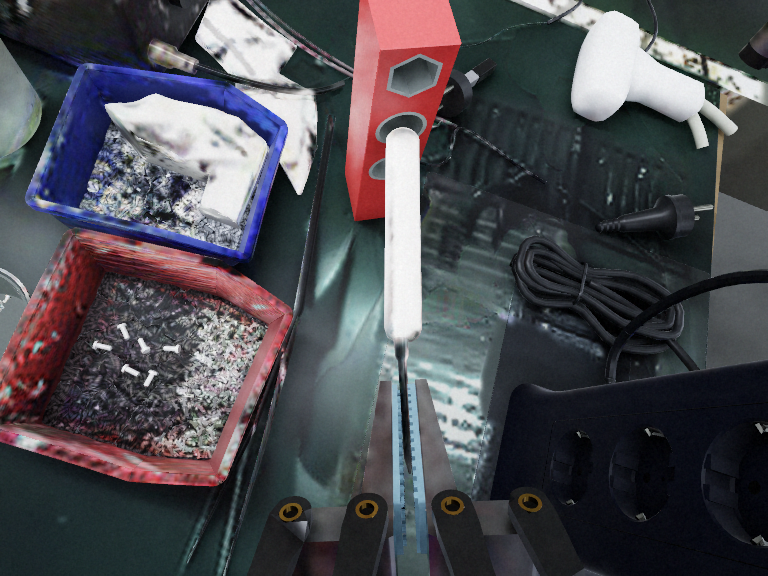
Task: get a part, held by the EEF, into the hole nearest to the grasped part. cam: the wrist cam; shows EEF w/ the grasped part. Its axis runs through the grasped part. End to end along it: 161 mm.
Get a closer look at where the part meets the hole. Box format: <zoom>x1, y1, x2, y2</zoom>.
<zoom>330, 100, 470, 240</zoom>
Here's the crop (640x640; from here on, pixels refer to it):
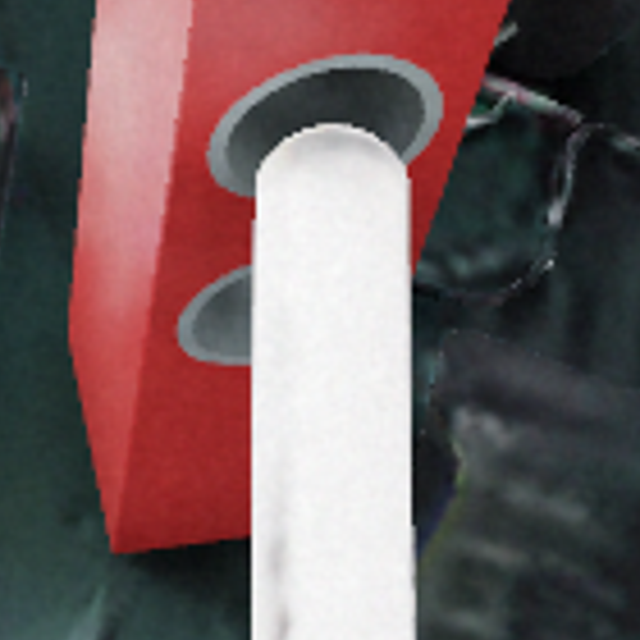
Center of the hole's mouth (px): [324, 133]
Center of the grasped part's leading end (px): [330, 161]
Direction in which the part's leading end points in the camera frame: [0.00, -0.94, 0.34]
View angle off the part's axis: 52.4°
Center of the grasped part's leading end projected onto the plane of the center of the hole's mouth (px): [325, 141]
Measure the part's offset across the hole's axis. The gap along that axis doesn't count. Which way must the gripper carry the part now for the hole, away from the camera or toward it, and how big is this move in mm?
Toward the camera, 2 mm.
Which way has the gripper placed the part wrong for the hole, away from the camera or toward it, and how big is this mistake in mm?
Away from the camera, 2 mm.
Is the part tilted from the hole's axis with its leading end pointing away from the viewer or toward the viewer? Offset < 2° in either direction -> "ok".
Away
